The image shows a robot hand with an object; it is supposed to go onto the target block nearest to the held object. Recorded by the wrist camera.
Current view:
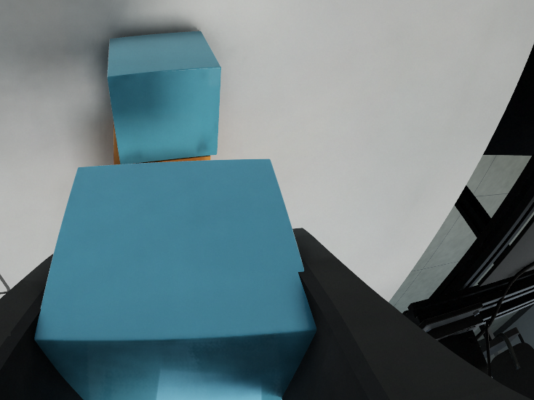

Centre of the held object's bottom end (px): (177, 229)
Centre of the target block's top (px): (167, 118)
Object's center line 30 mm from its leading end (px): (180, 343)
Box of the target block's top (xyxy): [106, 66, 222, 165]
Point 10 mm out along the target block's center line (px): (170, 133)
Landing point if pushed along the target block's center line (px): (154, 99)
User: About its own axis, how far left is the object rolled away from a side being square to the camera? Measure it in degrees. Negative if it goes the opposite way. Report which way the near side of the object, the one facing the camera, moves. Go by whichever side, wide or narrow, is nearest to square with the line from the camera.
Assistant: 2
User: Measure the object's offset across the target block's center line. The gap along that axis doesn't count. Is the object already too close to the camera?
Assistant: Yes
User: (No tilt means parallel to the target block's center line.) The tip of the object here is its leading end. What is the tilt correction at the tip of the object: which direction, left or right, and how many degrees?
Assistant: Left, 6°
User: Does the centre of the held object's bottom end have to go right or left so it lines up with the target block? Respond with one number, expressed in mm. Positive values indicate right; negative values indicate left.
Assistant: 3
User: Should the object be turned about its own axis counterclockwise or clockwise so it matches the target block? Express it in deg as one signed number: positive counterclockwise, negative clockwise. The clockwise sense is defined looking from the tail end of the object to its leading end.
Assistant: -1
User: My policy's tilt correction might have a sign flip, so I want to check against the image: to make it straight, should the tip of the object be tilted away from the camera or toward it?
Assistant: The tip should be tilted toward the camera.
